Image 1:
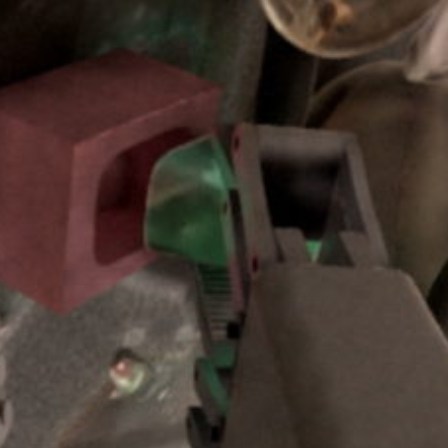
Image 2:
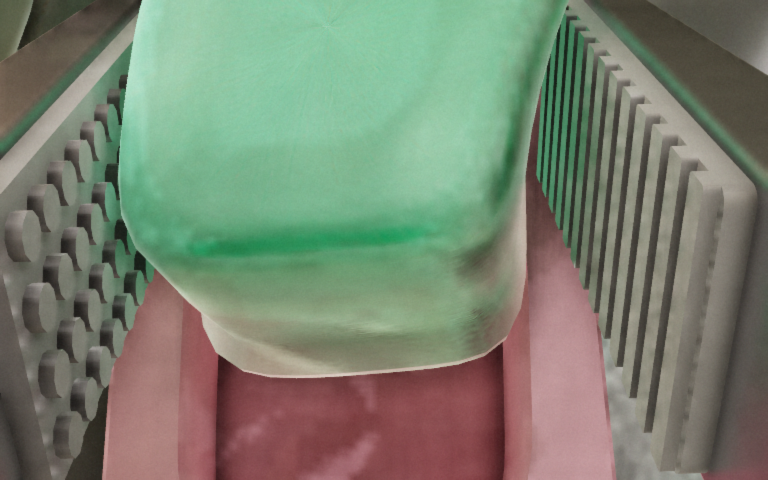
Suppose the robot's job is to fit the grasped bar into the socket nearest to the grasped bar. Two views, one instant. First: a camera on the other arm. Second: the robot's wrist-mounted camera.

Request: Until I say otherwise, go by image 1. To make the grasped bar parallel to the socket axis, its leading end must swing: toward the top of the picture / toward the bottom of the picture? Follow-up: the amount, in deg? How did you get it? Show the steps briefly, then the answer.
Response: Leading end at [190, 190]
10 mm back along its center line: [212, 201]
If it were straight, that would be at [213, 201]
The difference has a component of 0.9 px toward the bottom of the picture
At about 2.92 px/mm, that's 0.9 / 2.92 = 0.3 mm
Its rear end leans asin(0.3 / 10) = 2° that way, so its leading end points toward the top of the picture
So: 2° down

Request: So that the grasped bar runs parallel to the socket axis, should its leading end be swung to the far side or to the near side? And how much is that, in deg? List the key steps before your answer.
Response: If it were straight, the grasped bar would be seen about 61° from end-on
It's seen about 59° from end-on
Its rear end leans 61 - 59 = 2° to the near side, so its leading end points to the far side
So: 2° to the near side

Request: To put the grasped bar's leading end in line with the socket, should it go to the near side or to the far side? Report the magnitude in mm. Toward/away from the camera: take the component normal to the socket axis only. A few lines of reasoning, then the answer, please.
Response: Image 1: leading end at [190, 190], socket at [143, 196]
Image 2: leading end at [364, 190], socket at [357, 342]
Let g be the gap along the axis, d the offset away from image 1's camera, and s the offset downward in image 1
s ≈ -8.6 mm
In image 1 it looks 13.6 mm out along the axis: 0.86 g + 0.51 d + 0.01 s = 13.6
In image 2 it looks 18.8 mm out along the axis: 0.22 g + 0.76 d - 0.61 s = 18.8
Solving: g = 6.4 mm, d = 16.0 mm
So: 16.0 mm to the near side
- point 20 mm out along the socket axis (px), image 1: [190, 218]
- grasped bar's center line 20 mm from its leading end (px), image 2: [361, 127]
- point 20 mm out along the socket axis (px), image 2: [352, 301]
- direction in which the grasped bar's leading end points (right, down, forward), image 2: [-0.01, 0.27, 0.96]
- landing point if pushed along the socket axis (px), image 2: [365, 208]
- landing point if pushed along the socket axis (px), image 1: [175, 183]
